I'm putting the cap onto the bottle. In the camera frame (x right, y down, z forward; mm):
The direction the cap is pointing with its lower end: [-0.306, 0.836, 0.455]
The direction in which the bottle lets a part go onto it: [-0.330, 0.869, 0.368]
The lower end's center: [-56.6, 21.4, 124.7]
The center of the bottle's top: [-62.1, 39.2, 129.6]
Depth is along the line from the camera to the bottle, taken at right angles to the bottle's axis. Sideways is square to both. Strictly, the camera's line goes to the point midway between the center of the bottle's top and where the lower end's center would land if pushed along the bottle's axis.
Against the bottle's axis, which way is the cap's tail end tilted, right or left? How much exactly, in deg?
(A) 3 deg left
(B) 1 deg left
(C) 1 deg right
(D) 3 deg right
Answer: A
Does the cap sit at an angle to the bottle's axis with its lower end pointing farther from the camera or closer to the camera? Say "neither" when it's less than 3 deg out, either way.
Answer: farther
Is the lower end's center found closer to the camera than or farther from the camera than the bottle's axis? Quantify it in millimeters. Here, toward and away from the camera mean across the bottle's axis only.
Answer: 2.6 mm farther
